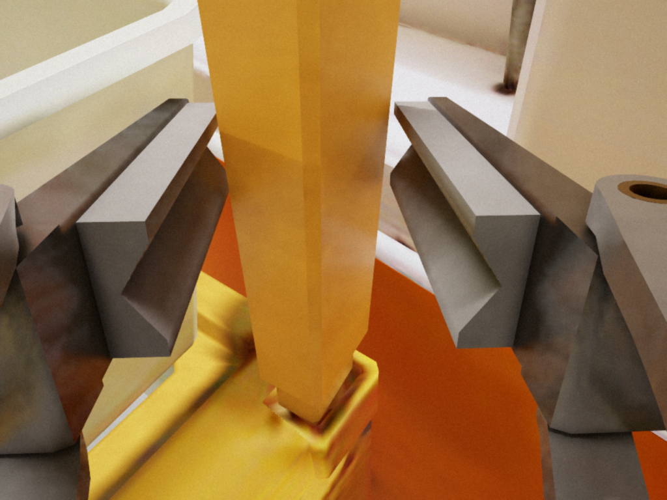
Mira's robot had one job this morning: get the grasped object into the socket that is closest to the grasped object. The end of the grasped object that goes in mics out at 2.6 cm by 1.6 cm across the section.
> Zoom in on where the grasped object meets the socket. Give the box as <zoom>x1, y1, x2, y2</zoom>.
<zoom>150, 180, 460, 490</zoom>
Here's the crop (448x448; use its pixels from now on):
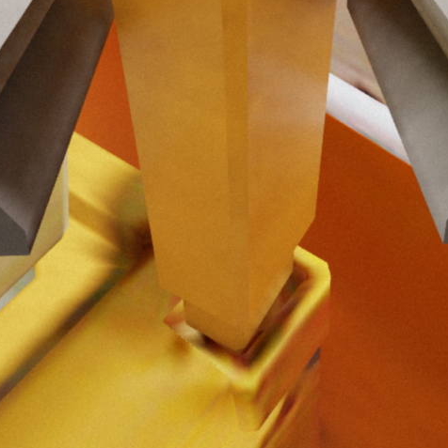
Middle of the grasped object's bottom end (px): (240, 292)
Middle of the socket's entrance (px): (247, 295)
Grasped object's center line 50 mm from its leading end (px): (236, 151)
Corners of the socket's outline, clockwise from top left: (253, 238), (310, 272), (241, 360), (181, 319)
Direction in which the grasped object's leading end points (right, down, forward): [-0.01, 0.71, 0.71]
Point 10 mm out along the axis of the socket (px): (244, 271)
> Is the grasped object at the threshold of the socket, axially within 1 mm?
Yes
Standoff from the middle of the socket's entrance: 1.0 mm
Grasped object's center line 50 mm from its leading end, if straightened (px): (221, 150)
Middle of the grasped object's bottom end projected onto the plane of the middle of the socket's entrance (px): (240, 294)
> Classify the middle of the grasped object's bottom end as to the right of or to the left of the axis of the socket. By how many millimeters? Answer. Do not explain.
Left, 1.7 mm
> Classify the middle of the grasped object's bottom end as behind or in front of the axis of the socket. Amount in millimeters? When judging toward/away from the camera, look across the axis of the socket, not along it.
Behind, 0.4 mm
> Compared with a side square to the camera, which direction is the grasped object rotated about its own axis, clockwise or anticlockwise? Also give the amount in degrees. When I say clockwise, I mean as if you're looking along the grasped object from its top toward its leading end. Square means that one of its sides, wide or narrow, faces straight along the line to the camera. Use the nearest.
Clockwise, 32°
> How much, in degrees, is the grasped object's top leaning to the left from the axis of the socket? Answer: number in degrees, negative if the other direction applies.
-3
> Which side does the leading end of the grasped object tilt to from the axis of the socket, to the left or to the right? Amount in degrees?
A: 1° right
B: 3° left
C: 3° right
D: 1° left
B
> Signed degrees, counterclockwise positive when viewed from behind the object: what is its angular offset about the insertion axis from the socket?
+7
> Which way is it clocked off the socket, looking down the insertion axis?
Counterclockwise
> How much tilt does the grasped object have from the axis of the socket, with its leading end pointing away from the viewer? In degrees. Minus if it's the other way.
+1
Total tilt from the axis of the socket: 3°
